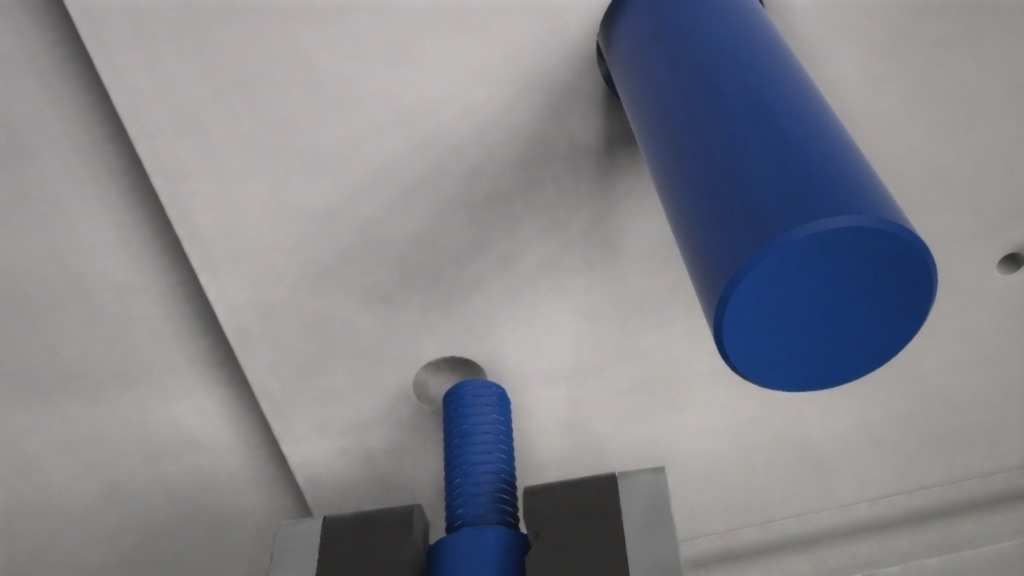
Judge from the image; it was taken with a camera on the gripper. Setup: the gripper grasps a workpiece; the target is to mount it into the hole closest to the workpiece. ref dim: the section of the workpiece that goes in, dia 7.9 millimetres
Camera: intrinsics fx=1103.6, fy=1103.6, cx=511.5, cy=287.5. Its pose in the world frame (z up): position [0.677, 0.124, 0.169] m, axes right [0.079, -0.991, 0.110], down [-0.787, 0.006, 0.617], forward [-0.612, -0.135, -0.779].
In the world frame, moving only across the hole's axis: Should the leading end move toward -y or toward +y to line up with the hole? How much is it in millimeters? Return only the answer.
+y, 3 mm
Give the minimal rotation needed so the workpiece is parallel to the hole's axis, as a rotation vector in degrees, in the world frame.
[2, 10, 0]
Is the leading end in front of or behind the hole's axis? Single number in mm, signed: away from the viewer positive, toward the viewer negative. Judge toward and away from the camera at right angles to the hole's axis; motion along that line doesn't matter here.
-2
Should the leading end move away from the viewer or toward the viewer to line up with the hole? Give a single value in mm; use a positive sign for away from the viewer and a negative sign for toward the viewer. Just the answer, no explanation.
2
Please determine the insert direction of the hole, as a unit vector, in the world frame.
[0.00, 0.00, -1.00]
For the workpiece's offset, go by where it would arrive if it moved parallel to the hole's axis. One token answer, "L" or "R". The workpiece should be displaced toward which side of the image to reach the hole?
L
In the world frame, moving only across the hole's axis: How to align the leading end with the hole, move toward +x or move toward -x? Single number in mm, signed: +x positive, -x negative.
-2
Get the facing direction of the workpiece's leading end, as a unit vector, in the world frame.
[0.17, -0.03, -0.98]
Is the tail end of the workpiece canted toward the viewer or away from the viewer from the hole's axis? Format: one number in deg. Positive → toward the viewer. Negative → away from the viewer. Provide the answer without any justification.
-9
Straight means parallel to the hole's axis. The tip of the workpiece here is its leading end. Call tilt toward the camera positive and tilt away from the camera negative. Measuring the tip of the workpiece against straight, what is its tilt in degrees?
+9°
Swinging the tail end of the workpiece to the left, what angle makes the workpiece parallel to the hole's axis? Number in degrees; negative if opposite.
-3
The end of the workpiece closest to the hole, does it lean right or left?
It leans right.
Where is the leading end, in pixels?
(476, 399)
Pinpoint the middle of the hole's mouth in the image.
(450, 385)
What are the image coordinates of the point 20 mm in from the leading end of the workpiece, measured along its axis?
(484, 555)
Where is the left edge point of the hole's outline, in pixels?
(413, 389)
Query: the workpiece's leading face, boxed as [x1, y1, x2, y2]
[442, 379, 510, 419]
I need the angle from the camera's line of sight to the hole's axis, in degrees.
43°
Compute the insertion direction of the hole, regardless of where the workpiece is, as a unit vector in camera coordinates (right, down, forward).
[-0.11, -0.62, 0.78]
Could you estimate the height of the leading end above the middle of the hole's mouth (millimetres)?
5 mm
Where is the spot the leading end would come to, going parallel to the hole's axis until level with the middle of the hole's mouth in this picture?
(473, 372)
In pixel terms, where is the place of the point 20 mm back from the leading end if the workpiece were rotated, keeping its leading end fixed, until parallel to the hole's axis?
(493, 536)
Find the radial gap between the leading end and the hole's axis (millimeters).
3 mm
